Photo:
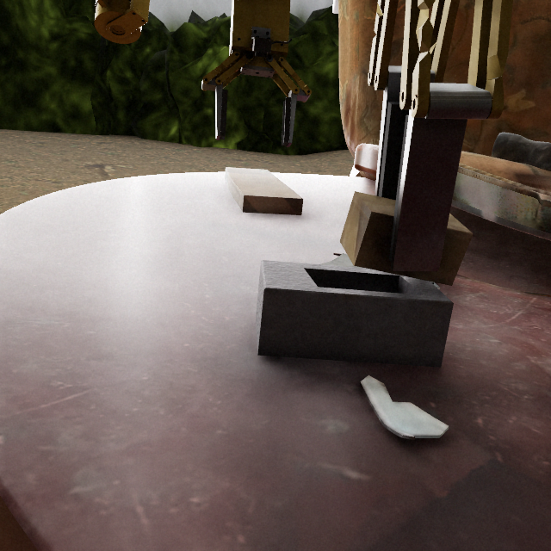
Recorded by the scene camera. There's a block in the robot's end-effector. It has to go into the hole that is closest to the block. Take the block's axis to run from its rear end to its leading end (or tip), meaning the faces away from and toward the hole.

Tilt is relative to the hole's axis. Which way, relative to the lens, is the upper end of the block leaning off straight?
Toward the lens
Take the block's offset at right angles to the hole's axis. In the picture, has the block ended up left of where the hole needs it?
No
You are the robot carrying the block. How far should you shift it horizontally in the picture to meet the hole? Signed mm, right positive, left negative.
-14.4 mm
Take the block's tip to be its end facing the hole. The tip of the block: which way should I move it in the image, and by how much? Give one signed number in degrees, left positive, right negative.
-9°
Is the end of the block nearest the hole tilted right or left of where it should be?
left
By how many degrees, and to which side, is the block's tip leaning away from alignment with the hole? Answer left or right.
9 degrees, left
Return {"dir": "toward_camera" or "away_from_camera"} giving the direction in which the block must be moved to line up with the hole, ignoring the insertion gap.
{"dir": "toward_camera"}
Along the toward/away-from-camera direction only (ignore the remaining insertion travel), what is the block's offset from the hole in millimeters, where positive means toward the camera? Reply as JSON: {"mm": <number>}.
{"mm": -11.7}
